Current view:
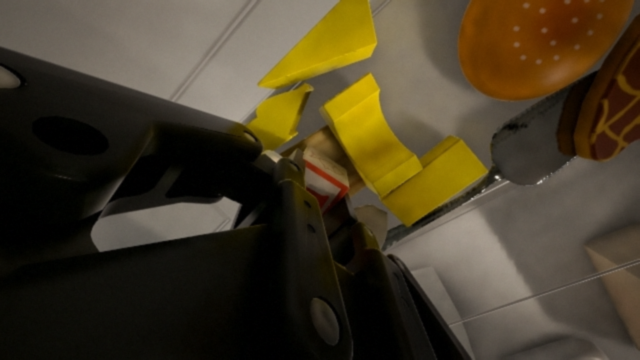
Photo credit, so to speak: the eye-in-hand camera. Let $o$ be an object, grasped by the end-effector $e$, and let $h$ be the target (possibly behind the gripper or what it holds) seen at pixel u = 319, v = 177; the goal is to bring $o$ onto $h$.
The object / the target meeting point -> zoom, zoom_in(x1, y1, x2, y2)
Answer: zoom_in(200, 50, 400, 250)
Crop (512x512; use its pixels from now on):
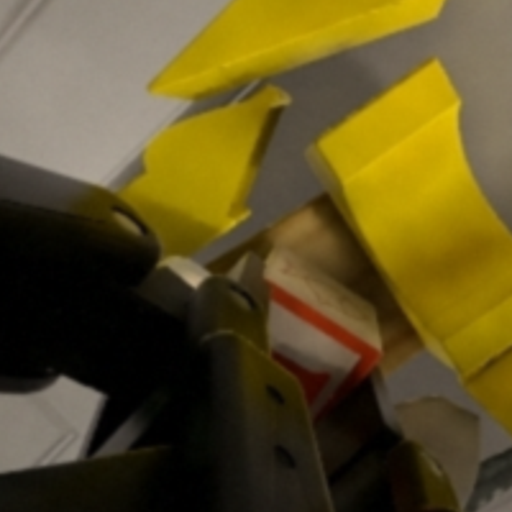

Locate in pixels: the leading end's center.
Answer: (295, 319)

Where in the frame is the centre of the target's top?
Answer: (304, 325)

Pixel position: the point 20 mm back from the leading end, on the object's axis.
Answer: (289, 349)

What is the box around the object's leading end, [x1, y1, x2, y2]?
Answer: [218, 241, 375, 390]

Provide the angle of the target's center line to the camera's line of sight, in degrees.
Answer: 21

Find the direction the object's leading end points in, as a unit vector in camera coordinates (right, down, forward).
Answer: [0.05, -0.36, 0.93]

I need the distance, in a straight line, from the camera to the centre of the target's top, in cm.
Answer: 14.6 cm

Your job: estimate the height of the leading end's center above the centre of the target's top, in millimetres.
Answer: 3.0

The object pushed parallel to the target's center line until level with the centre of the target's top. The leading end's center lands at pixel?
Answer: (297, 315)

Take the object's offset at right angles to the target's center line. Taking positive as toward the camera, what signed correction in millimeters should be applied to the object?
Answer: -1.9 mm

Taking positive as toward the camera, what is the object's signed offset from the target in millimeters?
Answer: +1.9 mm

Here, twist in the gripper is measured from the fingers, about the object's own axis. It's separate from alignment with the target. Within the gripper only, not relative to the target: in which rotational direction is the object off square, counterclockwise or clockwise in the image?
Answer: Counterclockwise

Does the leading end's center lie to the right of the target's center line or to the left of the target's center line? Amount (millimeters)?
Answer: 2.9 mm left

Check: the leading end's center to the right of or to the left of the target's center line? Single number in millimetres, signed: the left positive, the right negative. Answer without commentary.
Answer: 2.9

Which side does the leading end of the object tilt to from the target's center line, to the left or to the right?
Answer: Left

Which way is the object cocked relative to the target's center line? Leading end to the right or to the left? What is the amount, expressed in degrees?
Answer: 4° left
